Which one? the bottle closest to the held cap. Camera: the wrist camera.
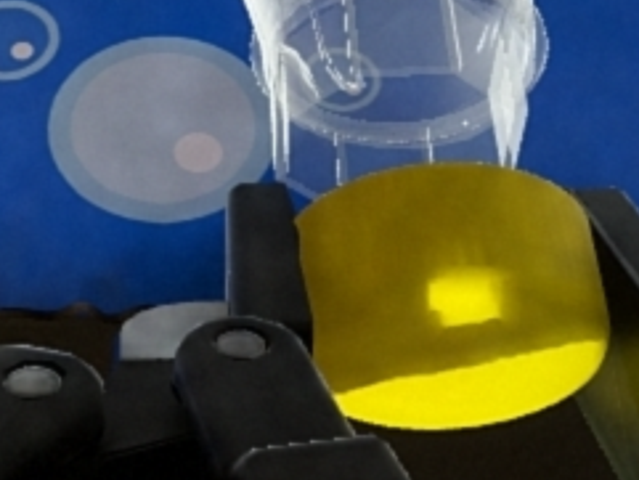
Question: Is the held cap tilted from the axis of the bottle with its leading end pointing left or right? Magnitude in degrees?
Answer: 0.6 degrees left
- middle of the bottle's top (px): (397, 146)
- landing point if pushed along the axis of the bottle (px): (424, 175)
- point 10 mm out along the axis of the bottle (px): (406, 218)
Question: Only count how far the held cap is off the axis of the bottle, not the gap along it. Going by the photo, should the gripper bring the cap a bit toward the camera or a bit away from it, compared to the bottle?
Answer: A bit toward the camera, 6 mm.
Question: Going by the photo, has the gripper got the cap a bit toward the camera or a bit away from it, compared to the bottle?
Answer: A bit away from the camera, 6 mm.
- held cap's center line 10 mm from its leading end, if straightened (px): (442, 322)
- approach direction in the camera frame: [-0.01, -0.81, 0.59]
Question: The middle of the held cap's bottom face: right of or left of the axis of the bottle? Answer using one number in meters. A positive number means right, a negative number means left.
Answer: 0.003
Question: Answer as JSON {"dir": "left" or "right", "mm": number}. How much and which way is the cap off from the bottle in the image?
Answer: {"dir": "right", "mm": 3}
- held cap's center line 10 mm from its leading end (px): (443, 322)
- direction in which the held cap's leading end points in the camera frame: [-0.02, -0.81, 0.58]
